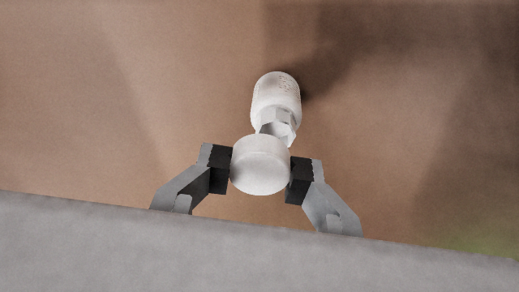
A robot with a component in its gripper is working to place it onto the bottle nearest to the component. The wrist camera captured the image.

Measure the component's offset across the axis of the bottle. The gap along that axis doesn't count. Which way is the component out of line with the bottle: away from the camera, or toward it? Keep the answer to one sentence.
It is out of line toward the camera.
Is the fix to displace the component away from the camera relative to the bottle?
Yes
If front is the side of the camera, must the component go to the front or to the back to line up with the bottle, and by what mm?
To the back, 7.1 mm.
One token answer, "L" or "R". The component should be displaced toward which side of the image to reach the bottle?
R
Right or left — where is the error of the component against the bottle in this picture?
Left
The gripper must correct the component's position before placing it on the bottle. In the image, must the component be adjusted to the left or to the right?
To the right
